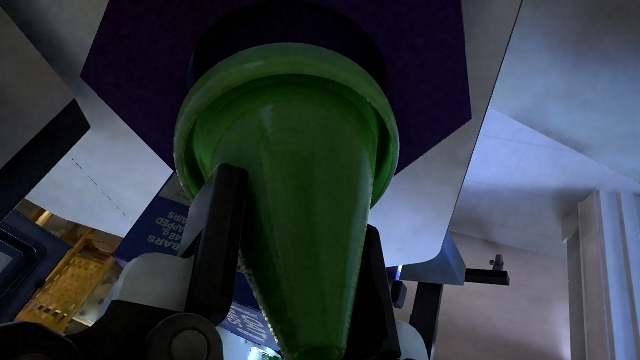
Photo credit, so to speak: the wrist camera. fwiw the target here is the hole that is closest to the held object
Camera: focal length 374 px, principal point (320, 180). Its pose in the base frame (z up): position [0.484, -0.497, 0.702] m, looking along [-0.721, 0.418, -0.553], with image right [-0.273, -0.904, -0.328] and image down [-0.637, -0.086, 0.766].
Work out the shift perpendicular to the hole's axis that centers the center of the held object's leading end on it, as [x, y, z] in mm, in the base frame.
[-1.4, 0.1, 0.1]

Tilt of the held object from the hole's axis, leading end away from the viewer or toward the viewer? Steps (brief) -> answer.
Leading end at (288, 145)
50 mm back along its center line: (305, 269)
If it were straight, that would be at (285, 286)
The difference has a component of 13.9 px toward the viewer
At about 2.02 px/mm, that's 13.9 / 2.02 = 6.9 mm
Its back end leans asin(6.9 / 50) = 8° that way, so its leading end points away from the viewer
Answer: away

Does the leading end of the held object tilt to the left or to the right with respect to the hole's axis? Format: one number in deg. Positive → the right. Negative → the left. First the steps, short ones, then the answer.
Leading end at (288, 145)
50 mm back along its center line: (305, 269)
If it were straight, that would be at (285, 286)
The difference has a component of 19.2 px to the right
At about 4.24 px/mm, that's 19.2 / 4.24 = 4.5 mm
Its back end leans asin(4.5 / 50) = 5° that way, so its leading end points to the left
Answer: -5

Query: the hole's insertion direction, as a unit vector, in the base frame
[0.00, 0.38, -0.92]

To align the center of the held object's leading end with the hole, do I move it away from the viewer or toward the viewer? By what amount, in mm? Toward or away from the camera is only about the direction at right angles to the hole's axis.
1.4 mm away

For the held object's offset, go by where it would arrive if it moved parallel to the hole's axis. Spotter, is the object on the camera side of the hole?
Yes

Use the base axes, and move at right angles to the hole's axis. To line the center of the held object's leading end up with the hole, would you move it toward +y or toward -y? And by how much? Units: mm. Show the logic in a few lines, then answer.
Move to the right ≈ 0.3 mm, along [-0.35, -0.87, -0.36]
Move away from the viewer ≈ 1.4 mm, along [-0.94, 0.32, 0.13]
y: 0.3 × -0.87 + 1.4 × 0.32 = 0.2 mm
Answer: 0.2 mm +y

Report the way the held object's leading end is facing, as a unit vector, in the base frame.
[-0.10, 0.50, -0.86]

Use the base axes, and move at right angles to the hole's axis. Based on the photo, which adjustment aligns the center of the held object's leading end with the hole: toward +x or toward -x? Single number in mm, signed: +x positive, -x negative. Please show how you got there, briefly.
Move to the right ≈ 0.3 mm, along [-0.35, -0.87, -0.36]
Move away from the viewer ≈ 1.4 mm, along [-0.94, 0.32, 0.13]
x: 0.3 × -0.35 + 1.4 × -0.94 = -1.4 mm
Answer: -1.4

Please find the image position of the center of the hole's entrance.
(290, 100)

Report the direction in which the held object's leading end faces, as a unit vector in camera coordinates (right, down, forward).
[-0.14, -0.64, 0.75]

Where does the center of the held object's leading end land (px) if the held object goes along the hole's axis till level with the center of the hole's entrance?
(289, 97)
